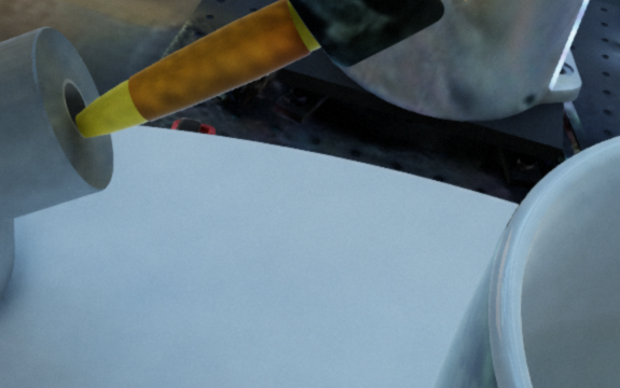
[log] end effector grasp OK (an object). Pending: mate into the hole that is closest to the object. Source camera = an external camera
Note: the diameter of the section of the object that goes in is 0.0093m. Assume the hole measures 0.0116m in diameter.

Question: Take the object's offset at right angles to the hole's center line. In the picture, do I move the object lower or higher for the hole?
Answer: Move it higher in the picture.
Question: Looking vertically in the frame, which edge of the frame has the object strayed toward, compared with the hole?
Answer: The bottom edge
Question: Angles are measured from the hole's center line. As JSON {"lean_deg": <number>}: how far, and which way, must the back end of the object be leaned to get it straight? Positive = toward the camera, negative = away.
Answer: {"lean_deg": -5}
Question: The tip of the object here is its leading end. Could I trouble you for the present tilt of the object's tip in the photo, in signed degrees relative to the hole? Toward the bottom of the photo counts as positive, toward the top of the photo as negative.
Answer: +6°
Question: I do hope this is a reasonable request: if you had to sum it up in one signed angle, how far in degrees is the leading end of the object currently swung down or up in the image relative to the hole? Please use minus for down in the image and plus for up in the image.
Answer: -6°
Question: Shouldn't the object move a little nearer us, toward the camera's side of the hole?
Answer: No
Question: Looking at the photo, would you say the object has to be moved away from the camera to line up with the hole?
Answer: Yes
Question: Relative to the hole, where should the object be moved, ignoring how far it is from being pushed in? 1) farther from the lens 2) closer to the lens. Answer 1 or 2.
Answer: 1
